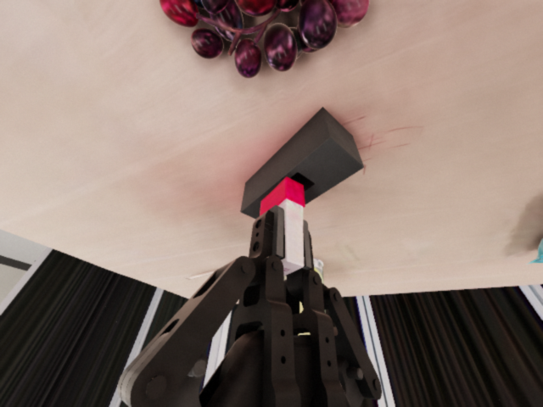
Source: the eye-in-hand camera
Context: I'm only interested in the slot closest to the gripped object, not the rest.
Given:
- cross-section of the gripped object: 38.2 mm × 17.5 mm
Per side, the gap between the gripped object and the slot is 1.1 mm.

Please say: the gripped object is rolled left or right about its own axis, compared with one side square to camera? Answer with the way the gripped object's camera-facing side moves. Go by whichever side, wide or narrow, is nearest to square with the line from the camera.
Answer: right

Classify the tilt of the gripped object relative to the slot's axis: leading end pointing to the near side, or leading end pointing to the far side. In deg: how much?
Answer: 1° to the near side

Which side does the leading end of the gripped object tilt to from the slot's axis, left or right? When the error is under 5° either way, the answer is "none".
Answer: none

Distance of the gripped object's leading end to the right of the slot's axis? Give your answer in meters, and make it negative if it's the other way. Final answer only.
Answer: -0.0067

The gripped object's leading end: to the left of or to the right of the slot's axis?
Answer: left

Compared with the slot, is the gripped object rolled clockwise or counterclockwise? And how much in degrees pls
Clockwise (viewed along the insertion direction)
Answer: 6° counterclockwise

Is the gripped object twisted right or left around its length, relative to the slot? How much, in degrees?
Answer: 6° left
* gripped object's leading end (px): (281, 193)
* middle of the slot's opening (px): (289, 191)
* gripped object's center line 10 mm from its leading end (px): (281, 203)
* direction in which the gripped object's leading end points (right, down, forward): [0.05, -0.79, 0.61]
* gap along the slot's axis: 0.0031 m
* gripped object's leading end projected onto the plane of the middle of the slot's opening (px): (281, 191)
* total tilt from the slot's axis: 1°
